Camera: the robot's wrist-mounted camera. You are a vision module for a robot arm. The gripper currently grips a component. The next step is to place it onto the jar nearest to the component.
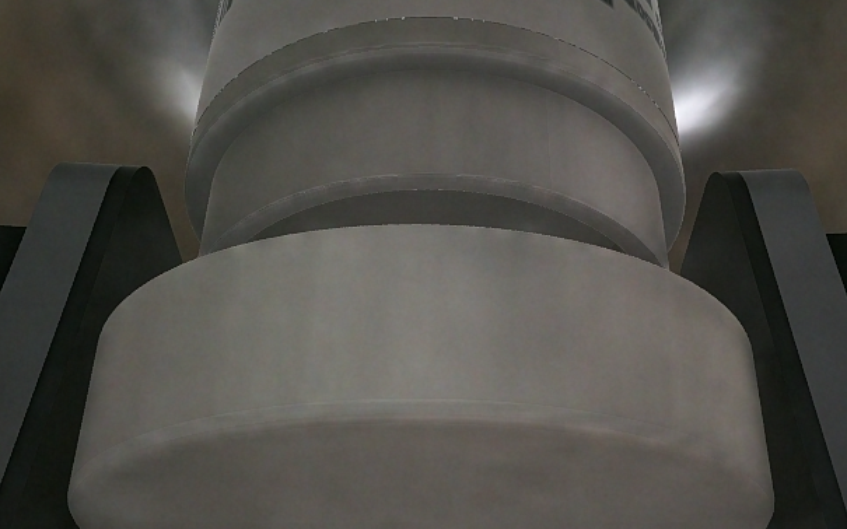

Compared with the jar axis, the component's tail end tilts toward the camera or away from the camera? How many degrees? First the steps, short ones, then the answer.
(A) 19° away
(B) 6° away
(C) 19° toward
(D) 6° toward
Leading end at (428, 383)
10 mm back along its center line: (426, 507)
If it were straight, that would be at (425, 503)
The difference has a component of 5.0 px away from the camera
At about 5.1 px/mm, that's 5.0 / 5.1 = 1.0 mm
Its tail end leans asin(1.0 / 10) = 6° that way, so its leading end points toward the camera
Final answer: B
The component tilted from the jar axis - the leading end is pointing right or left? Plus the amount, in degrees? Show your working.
Leading end at (428, 383)
10 mm back along its center line: (426, 507)
If it were straight, that would be at (425, 503)
The difference has a component of 0.4 px right
At about 13.33 px/mm, that's 0.4 / 13.33 = 0.0 mm
Its tail end leans asin(0.0 / 10) = 0° that way
Final answer: 0°
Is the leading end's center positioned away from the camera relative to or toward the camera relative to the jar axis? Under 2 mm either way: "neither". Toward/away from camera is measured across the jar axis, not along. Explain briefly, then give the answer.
Leading end at (428, 383), jar at (434, 323)
Gap along the axis ≈ 9.2 mm
Pushed straight on, it lands at (431, 286)
Its miss has a component of 36.5 px toward the camera
Scale that way ≈ 6.03 px/mm
Offset = 36.5 / 6.03 = 6.1 mm
Final answer: Toward
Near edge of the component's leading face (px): (432, 222)
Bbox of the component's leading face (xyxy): [98, 221, 752, 479]
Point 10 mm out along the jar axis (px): (431, 425)
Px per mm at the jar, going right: 11.1
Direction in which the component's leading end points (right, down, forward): [-0.01, -0.85, 0.53]
